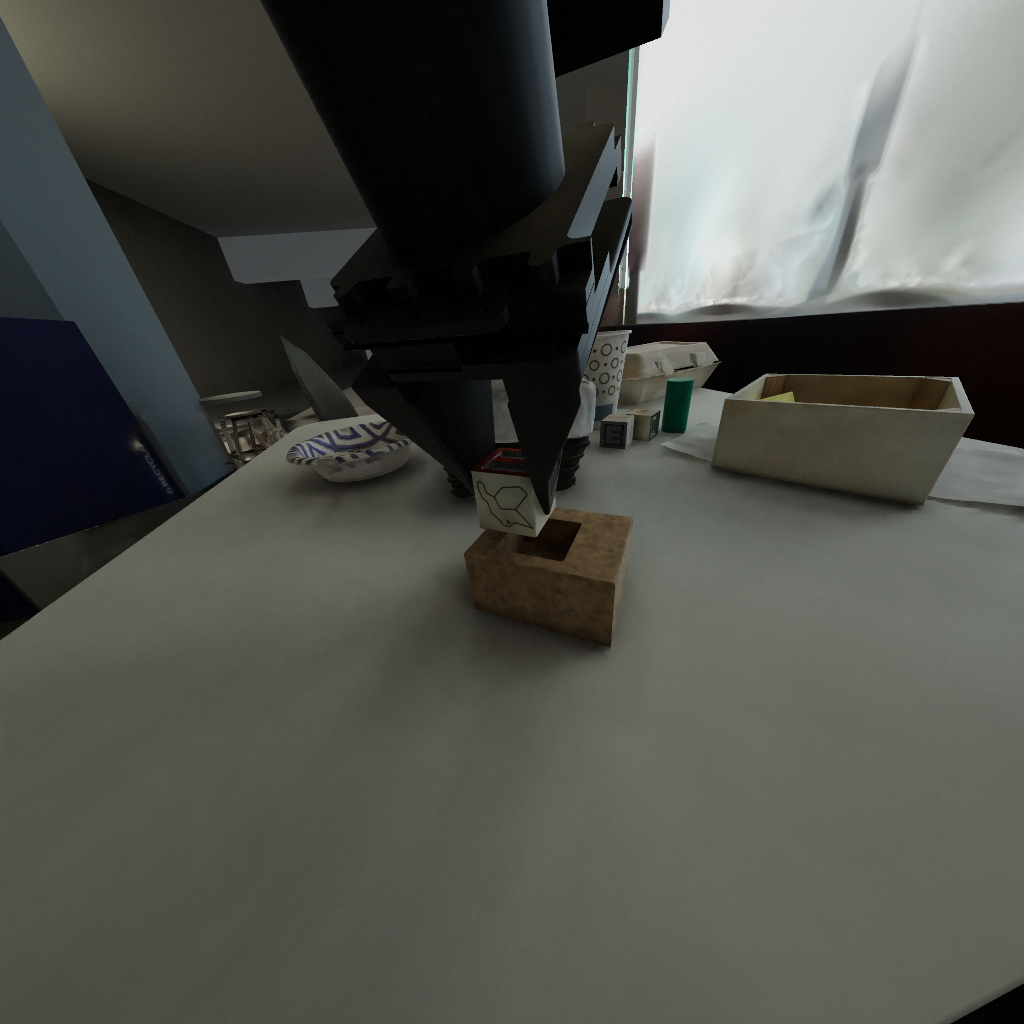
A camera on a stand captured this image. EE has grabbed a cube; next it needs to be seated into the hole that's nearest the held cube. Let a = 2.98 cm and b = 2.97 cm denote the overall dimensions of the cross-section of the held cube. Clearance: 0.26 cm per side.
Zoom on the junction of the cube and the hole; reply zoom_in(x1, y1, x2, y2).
zoom_in(420, 400, 620, 600)
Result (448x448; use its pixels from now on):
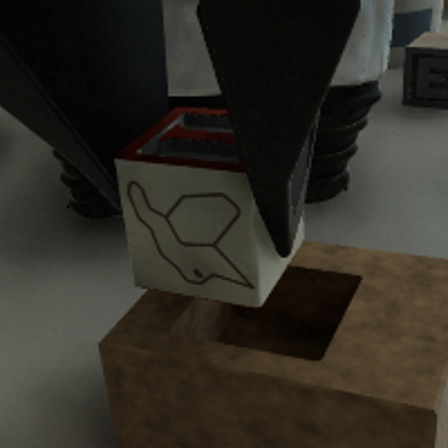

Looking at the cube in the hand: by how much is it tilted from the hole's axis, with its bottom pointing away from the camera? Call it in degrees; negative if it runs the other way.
2

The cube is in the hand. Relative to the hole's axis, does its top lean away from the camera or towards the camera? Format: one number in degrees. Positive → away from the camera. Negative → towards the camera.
-2

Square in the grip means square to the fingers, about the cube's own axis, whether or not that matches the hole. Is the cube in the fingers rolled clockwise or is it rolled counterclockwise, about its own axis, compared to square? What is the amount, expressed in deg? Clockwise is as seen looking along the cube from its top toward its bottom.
1 degree clockwise

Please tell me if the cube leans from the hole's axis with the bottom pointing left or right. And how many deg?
0 degrees

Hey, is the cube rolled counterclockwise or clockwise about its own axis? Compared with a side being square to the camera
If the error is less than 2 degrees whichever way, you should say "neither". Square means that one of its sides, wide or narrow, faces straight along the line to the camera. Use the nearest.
clockwise

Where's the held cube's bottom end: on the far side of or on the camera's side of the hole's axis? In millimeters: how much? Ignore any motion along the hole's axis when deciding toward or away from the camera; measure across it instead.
2.7 mm to the far side

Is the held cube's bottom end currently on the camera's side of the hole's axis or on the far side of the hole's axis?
far side

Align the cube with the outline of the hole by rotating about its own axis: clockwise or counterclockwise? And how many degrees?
0 degrees
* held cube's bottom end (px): (221, 262)
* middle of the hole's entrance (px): (269, 303)
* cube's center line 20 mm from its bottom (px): (214, 182)
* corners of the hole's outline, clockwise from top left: (228, 256), (363, 275), (320, 362), (166, 332)
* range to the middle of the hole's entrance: 17.2 cm
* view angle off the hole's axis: 57 degrees
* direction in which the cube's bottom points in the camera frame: [0.09, 0.86, 0.51]
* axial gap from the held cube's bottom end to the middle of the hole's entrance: 10.2 mm
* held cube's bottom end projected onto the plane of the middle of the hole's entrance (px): (225, 300)
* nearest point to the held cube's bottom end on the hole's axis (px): (266, 264)
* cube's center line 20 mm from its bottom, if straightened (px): (214, 181)
